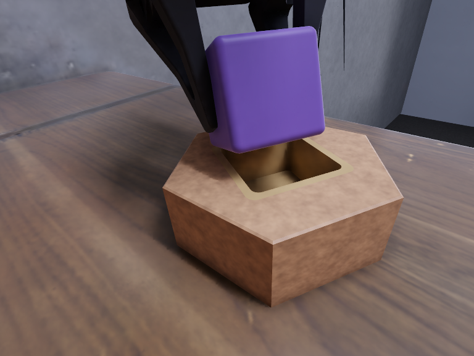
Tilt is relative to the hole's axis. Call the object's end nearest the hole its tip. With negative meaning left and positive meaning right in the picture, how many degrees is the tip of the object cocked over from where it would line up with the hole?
9.1°
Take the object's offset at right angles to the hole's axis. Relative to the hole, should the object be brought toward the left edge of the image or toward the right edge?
It should be brought toward the right edge.
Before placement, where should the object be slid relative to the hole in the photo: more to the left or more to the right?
It should be slid more to the right.
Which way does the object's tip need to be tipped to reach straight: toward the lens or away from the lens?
Away from the lens, by 17.5°.
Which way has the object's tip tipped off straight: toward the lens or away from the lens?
Toward the lens, by 17.5°.
